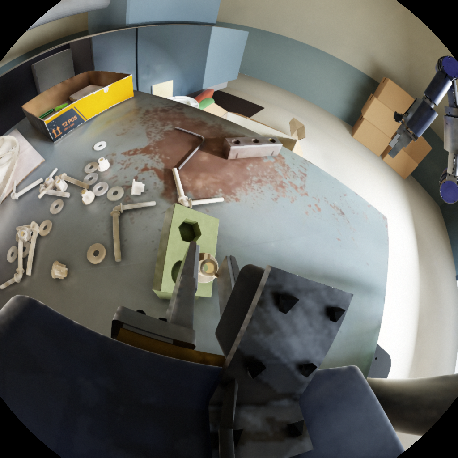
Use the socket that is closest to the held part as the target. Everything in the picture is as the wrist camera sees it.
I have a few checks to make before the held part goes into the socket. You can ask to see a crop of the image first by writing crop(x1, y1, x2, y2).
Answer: crop(150, 230, 250, 330)
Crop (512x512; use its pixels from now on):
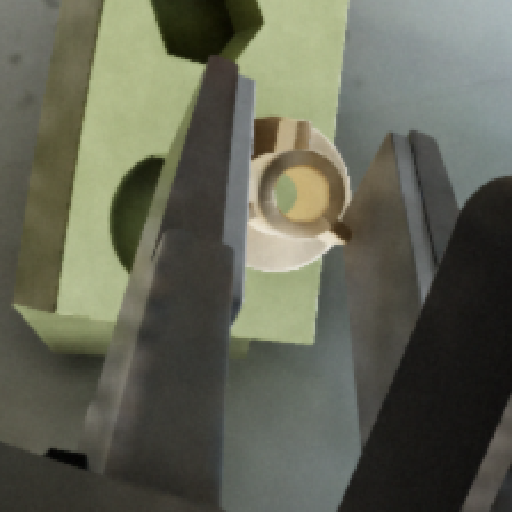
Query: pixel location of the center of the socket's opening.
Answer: (176, 223)
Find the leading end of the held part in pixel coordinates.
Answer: (272, 193)
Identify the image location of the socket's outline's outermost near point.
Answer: (109, 227)
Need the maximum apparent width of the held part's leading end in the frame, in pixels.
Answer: 153 px
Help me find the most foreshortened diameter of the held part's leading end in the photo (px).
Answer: 149 px
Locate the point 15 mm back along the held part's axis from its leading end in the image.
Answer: (295, 193)
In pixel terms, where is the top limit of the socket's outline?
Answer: (171, 151)
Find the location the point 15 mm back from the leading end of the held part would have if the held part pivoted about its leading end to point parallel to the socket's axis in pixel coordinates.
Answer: (327, 188)
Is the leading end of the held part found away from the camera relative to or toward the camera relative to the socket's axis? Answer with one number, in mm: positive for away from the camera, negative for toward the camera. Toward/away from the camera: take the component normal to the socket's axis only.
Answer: 5.1
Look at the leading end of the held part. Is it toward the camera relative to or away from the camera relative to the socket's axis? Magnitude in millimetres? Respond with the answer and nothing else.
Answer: away, 5.1 mm
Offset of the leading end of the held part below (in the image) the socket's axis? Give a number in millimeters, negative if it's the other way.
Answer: -3.9
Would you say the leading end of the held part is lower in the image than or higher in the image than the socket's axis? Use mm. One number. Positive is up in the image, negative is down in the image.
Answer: 3.9
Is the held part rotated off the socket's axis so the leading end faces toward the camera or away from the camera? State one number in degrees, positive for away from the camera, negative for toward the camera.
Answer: 19
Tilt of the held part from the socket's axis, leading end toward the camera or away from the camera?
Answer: away
